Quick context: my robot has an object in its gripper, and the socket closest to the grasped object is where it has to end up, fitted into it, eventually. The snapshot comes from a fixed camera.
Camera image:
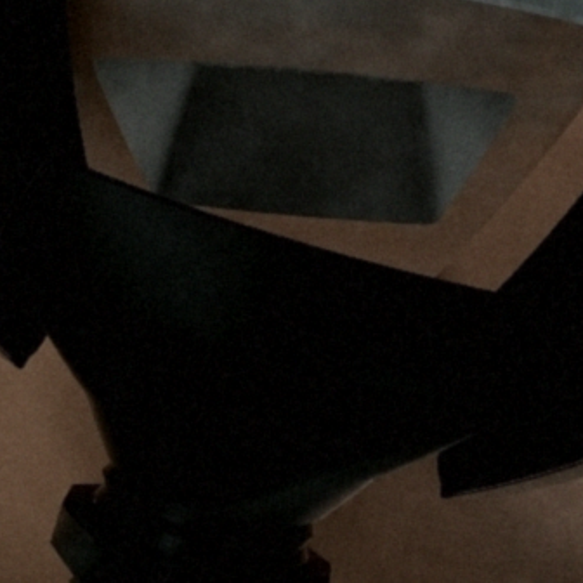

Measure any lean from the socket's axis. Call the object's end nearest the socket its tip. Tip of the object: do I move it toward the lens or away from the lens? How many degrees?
Toward the lens, 2°
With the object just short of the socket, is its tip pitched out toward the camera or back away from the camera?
Back away from the camera
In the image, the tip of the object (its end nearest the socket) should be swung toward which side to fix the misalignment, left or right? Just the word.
left
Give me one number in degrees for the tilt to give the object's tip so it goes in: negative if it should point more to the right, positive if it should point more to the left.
+11°
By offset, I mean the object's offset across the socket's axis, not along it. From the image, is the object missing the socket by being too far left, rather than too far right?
Yes
